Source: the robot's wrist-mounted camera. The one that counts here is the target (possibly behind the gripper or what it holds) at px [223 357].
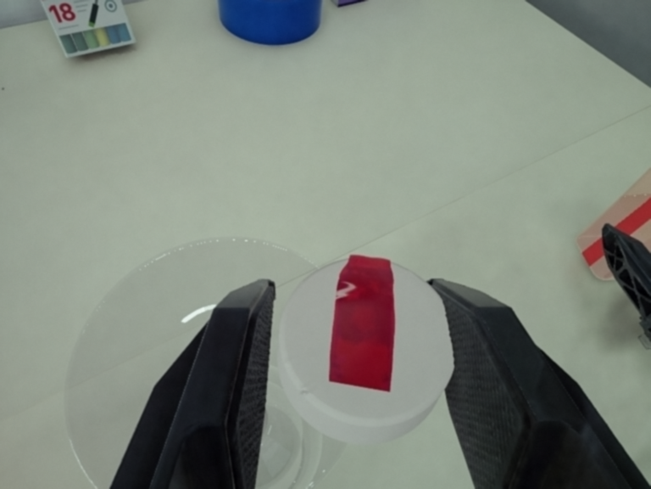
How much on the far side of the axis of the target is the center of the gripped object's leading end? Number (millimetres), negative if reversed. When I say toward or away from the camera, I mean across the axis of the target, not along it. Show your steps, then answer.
Leading end at (361, 353), target at (223, 357)
Gap along the axis ≈ 2.4 mm
Pushed straight on, it lands at (359, 356)
Its miss has a component of 11.5 px away from the camera
Scale that way ≈ 4.09 px/mm
Offset = 11.5 / 4.09 = 2.8 mm
Answer: 2.8
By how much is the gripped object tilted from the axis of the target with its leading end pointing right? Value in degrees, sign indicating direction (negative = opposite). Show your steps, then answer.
Leading end at (361, 353)
10 mm back along its center line: (365, 337)
If it were straight, that would be at (368, 339)
The difference has a component of 3.0 px left
At about 4.49 px/mm, that's 3.0 / 4.49 = 0.7 mm
Its tail end leans asin(0.7 / 10) = 4° that way, so its leading end points right
Answer: 4
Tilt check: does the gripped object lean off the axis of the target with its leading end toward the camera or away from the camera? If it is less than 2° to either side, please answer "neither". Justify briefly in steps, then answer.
If it were straight, the gripped object would be seen about 21° from end-on
It's seen about 21° from end-on
Its tail end leans 21 - 21 = 0°
Answer: neither
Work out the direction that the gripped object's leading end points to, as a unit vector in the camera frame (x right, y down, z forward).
[-0.03, 0.56, 0.83]
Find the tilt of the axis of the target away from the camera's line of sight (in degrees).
19
